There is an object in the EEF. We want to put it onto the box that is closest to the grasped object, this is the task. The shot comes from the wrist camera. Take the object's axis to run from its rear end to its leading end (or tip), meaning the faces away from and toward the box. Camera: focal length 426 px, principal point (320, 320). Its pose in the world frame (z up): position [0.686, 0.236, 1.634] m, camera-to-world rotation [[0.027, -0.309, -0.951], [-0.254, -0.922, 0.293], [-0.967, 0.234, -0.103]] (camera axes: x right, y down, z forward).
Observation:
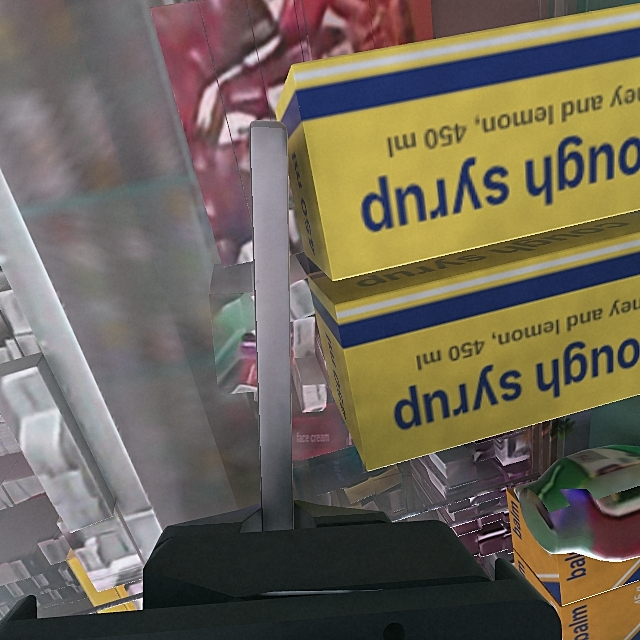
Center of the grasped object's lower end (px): (289, 359)
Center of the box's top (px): (332, 360)
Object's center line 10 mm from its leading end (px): (264, 360)
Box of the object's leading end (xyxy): [284, 115, 295, 612]
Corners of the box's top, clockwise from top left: (306, 273), (333, 303), (367, 474), (332, 396)
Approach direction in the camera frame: [0.97, -0.23, 0.10]
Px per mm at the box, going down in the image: 2.3
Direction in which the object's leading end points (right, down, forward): [1.00, -0.02, 0.10]
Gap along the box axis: 18.6 mm
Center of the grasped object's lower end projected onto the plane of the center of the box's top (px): (333, 348)
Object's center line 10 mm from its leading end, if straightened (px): (265, 366)

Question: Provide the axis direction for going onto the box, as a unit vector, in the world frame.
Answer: [0.00, 0.00, -1.00]

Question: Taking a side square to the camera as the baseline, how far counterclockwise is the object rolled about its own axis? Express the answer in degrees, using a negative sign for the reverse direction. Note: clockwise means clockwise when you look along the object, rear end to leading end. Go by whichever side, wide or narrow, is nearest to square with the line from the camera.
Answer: -18

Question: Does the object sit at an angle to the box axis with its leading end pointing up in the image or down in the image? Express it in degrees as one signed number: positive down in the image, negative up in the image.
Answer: 12

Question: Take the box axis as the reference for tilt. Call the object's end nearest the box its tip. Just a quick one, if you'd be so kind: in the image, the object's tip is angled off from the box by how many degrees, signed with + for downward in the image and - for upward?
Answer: +12°

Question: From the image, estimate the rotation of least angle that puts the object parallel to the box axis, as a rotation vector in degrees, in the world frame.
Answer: [12, -3, 0]

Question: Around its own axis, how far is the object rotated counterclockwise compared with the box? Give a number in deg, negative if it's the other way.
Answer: 3

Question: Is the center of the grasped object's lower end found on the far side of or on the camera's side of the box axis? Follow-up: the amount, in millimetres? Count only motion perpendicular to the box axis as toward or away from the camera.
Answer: Can't tell exactly from this view: probably between 16.0 mm to the camera's side and 1.0 mm to the far side. A closer look or another angle would help.
